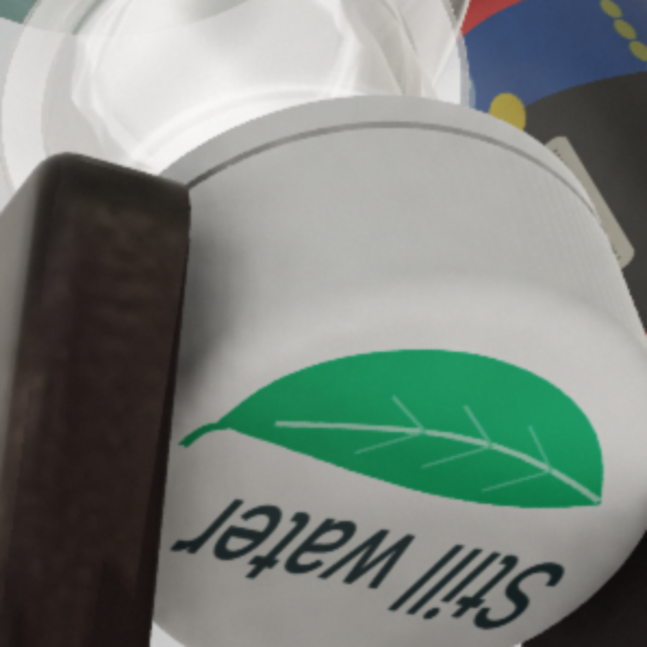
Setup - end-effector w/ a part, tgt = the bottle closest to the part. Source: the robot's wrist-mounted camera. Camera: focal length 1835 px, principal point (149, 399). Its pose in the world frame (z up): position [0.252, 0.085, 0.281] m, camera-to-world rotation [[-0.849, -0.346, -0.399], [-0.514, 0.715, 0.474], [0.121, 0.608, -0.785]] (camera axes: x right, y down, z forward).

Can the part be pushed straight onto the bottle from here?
Not yet. Tilt the part's back end 2° to the right and 3° toward the viewer, pivoting on its leading end. Shift the part 2 mm to the left and 4 mm toward the viewer. Then guide it straight on.

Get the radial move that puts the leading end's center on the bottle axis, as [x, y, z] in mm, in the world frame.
[4.5, -0.9, 0.0]

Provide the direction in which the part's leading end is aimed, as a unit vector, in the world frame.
[0.02, -0.07, -1.00]

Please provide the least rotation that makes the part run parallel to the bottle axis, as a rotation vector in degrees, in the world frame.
[4, 1, 0]

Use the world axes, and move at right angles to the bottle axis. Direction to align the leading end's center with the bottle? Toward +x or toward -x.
+x

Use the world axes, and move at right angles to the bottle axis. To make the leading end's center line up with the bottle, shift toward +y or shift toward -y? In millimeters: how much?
-y, 1 mm

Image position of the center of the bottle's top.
(279, 260)

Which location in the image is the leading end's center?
(340, 323)

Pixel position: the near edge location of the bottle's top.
(218, 82)

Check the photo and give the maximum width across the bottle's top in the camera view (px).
425 px

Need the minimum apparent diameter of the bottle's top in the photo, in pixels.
347 px

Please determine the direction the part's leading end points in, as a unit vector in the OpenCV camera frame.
[-0.10, -0.66, 0.74]

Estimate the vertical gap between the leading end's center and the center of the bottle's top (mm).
3 mm

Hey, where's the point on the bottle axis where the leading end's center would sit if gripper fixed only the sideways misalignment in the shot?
(287, 284)

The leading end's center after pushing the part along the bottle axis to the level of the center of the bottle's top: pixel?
(331, 299)
